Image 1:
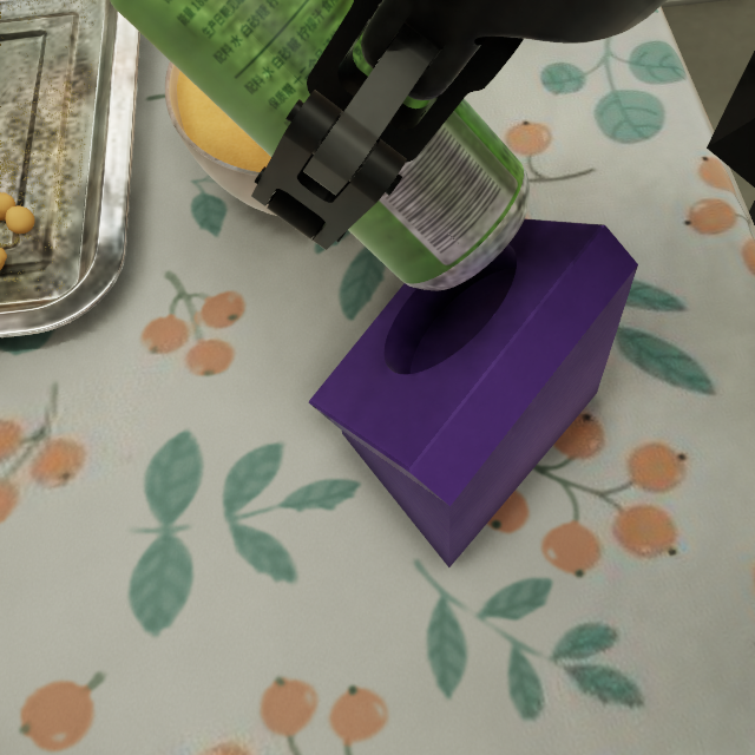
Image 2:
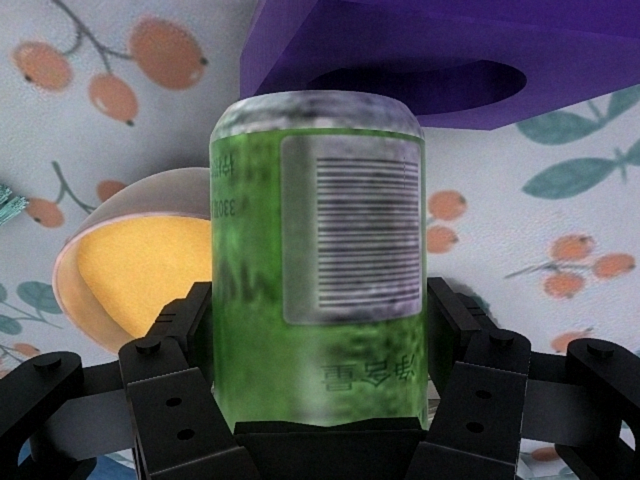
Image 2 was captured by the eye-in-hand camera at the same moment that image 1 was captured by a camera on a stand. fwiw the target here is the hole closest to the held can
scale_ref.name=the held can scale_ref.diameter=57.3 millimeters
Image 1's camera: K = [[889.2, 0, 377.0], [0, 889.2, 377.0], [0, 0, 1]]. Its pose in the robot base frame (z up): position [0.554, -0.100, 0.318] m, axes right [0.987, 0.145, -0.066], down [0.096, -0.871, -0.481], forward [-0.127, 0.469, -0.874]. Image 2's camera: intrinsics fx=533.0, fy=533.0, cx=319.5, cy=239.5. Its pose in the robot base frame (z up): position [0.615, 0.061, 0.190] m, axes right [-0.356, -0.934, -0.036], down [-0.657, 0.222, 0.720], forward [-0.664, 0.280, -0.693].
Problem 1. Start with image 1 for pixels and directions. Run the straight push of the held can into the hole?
No. Move the held can 23 mm left and 12 mm closer to the camera. Then push it straight in.
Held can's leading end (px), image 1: (474, 237)
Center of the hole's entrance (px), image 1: (447, 306)
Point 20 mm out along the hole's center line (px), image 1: (409, 268)
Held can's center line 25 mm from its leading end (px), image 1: (428, 189)
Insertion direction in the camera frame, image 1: [0.67, 0.60, 0.43]
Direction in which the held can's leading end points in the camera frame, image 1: [0.68, 0.59, 0.43]
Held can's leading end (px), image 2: (317, 112)
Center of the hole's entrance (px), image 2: (411, 92)
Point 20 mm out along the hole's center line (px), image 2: (411, 165)
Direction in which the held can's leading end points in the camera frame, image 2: [-0.01, -1.00, -0.02]
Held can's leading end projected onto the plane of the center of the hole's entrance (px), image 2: (316, 90)
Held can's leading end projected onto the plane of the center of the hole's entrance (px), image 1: (485, 249)
